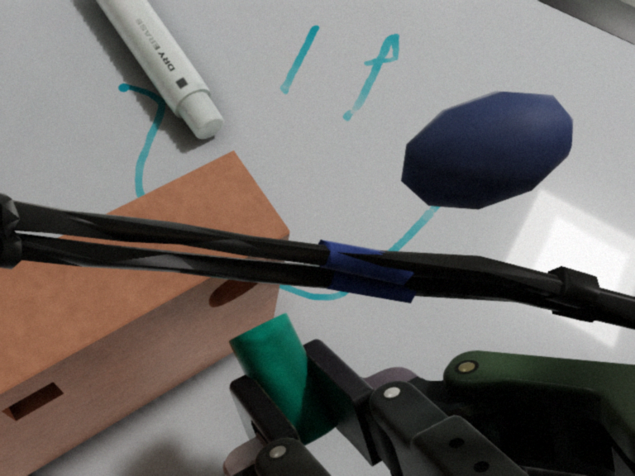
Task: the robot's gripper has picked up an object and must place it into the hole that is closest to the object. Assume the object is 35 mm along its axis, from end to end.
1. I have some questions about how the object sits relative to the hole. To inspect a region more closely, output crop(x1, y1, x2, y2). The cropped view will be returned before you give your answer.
crop(150, 220, 400, 470)
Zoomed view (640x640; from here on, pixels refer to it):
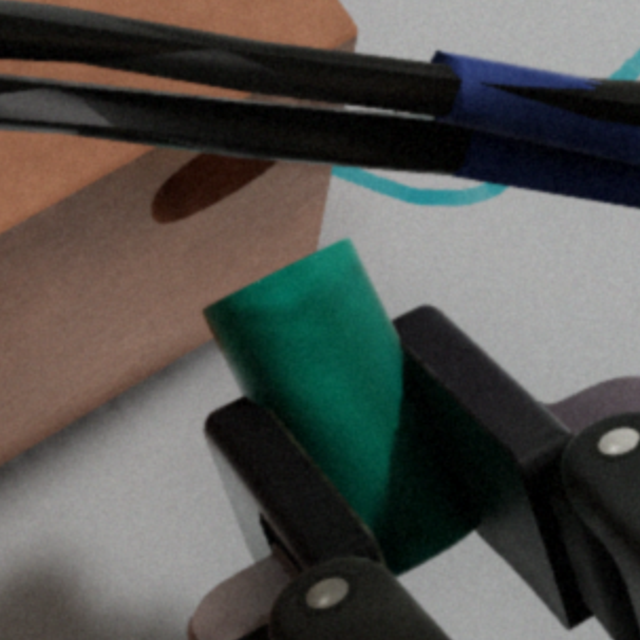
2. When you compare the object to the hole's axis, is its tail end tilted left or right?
left
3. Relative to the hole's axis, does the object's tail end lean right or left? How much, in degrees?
7° left
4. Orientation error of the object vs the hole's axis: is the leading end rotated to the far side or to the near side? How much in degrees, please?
13° to the near side
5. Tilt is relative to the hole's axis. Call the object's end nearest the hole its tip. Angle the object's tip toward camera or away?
away
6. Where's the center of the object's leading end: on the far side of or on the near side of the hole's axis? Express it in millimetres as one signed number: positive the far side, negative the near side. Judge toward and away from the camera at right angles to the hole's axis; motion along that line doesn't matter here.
6.9
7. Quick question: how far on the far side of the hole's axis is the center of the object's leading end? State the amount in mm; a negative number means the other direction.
6.9
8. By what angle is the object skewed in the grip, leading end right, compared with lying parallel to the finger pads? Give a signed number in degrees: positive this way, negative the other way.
-1
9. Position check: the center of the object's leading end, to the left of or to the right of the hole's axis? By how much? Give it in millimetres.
1.7 mm left
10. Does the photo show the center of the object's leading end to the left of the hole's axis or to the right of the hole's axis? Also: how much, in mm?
1.7 mm left
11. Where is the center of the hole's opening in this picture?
(226, 168)
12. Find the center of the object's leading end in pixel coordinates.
(275, 272)
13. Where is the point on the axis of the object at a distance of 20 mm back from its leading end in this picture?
(353, 434)
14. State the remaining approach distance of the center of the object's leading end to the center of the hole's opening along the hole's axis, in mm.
11.2 mm
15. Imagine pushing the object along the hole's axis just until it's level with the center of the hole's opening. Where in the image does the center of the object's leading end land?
(222, 192)
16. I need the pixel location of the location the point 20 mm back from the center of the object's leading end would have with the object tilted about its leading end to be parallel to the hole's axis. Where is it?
(371, 422)
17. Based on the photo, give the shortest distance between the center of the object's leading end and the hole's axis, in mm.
7.1
